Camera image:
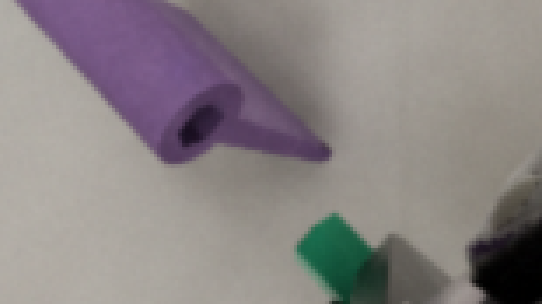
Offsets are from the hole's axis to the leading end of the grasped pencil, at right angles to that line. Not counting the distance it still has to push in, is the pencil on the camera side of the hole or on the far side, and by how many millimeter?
On the camera side, 8 mm.

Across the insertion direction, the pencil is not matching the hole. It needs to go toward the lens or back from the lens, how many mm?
Back from the lens, 8 mm.

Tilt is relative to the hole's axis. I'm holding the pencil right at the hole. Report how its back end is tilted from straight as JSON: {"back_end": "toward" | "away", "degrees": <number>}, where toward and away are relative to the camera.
{"back_end": "away", "degrees": 6}

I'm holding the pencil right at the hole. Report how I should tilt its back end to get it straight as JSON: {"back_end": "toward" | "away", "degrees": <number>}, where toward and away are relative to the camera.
{"back_end": "toward", "degrees": 6}
